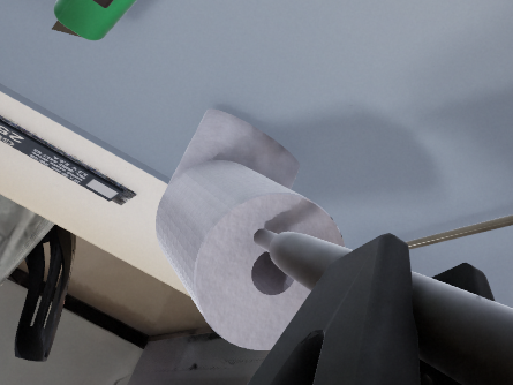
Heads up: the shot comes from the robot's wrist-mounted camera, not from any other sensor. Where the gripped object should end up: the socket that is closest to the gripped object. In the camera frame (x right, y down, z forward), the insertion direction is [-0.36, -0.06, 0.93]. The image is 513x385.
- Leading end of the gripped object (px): (262, 237)
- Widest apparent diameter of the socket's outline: 48 px
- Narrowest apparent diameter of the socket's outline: 43 px
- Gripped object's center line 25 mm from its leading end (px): (297, 254)
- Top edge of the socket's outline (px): (274, 248)
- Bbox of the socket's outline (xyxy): [251, 248, 296, 295]
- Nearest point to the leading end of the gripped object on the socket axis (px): (278, 275)
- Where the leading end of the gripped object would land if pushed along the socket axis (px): (258, 234)
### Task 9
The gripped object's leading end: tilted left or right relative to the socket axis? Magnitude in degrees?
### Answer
0.7 degrees right
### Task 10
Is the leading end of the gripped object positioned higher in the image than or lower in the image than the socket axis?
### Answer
Higher
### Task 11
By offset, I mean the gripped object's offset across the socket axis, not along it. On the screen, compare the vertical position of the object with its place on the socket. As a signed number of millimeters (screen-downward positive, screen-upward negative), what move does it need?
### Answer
+9 mm
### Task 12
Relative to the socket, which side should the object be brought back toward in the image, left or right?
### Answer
Right
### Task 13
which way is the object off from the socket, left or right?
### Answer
left
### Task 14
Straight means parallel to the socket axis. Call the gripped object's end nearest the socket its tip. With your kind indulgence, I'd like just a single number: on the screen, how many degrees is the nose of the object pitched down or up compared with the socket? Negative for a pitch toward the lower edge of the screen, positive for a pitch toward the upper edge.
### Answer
-5.5°
